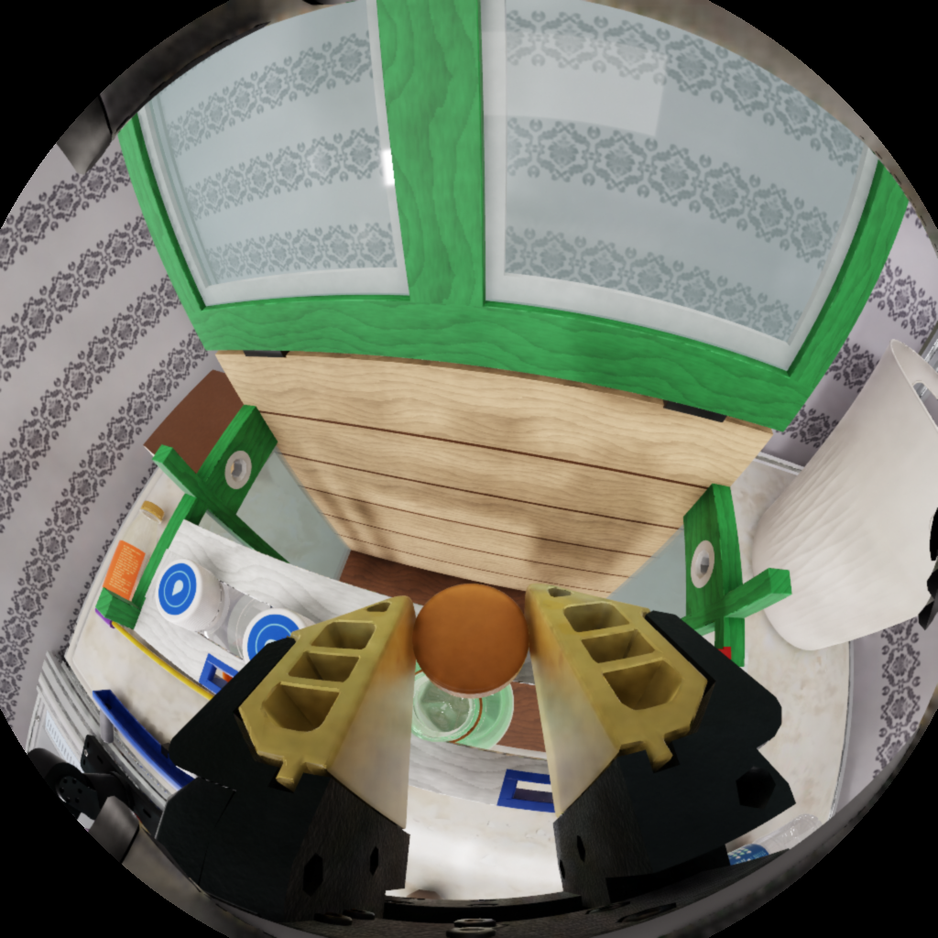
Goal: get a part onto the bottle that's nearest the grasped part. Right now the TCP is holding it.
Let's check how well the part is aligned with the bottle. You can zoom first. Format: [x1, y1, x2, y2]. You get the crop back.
[340, 510, 640, 810]
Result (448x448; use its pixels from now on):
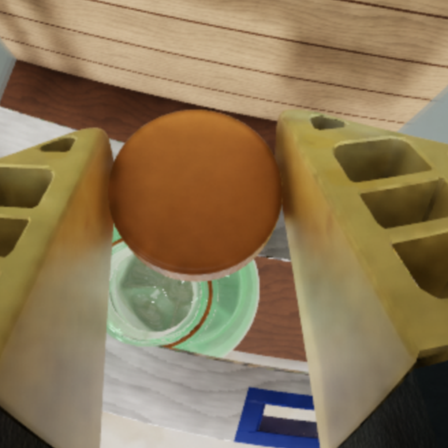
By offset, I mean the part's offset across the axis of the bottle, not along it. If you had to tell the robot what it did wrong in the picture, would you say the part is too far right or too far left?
I'd say it's too far right.
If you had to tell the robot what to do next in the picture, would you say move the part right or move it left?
I'd say move it left.
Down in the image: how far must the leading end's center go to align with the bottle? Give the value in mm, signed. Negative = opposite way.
18.1
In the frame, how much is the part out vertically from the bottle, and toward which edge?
18.1 mm, toward the top edge
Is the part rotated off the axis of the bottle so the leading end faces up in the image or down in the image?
Down
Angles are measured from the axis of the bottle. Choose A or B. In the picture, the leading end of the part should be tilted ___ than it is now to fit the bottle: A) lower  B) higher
B
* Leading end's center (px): [196, 203]
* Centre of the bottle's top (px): [142, 292]
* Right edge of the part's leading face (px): [277, 200]
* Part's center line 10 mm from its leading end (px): [195, 191]
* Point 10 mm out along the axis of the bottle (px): [136, 294]
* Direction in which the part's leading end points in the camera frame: [0.03, 0.64, 0.77]
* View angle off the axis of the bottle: 7 degrees
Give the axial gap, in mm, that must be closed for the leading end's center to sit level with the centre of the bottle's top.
Can't tell exactly when looking along the axis: probably 13 to 26 mm. A look from the side would settle it.
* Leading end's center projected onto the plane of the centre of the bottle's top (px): [198, 214]
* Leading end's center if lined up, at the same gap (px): [129, 296]
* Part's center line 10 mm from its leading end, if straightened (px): [194, 195]
